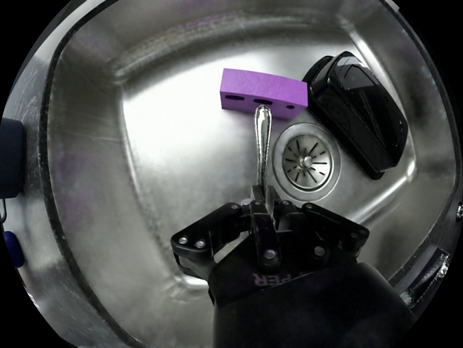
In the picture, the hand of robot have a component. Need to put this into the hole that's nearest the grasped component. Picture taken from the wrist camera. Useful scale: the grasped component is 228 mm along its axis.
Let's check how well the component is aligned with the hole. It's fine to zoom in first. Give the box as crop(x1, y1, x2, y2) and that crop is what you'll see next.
crop(230, 90, 330, 190)
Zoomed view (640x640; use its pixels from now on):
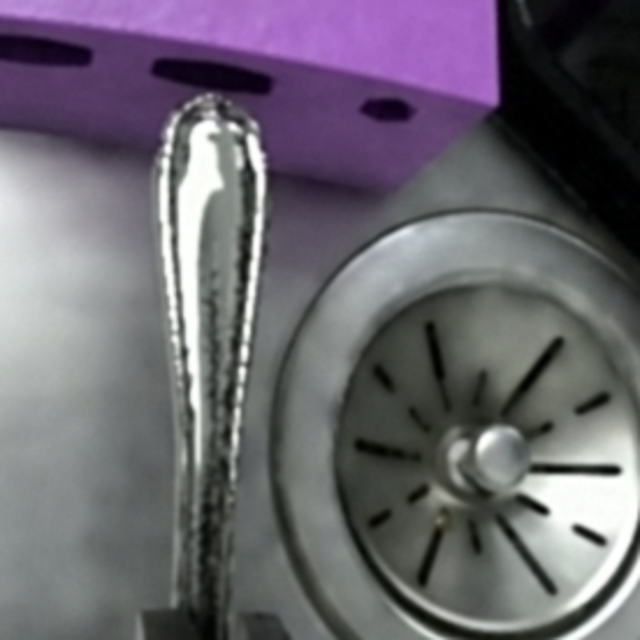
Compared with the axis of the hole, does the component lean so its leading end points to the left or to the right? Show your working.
Leading end at [210, 98]
50 mm back along its center line: [210, 371]
If it were straight, that would be at [186, 368]
The difference has a component of 24.0 px to the right
At about 5.91 px/mm, that's 24.0 / 5.91 = 4.1 mm
Its back end leans asin(4.1 / 50) = 5° that way, so its leading end points to the left
So: left
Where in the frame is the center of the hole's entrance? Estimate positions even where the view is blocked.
[213, 76]
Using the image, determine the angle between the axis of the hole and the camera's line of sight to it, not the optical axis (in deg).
64
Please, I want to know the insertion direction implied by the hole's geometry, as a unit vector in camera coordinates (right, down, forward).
[0.12, -0.99, -0.01]
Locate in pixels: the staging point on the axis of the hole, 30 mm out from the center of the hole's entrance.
[201, 230]
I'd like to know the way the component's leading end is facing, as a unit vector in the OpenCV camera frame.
[0.04, -1.00, 0.00]
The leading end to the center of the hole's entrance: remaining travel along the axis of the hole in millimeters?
4.6 mm
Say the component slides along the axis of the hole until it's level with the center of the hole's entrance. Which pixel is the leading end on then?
[212, 76]
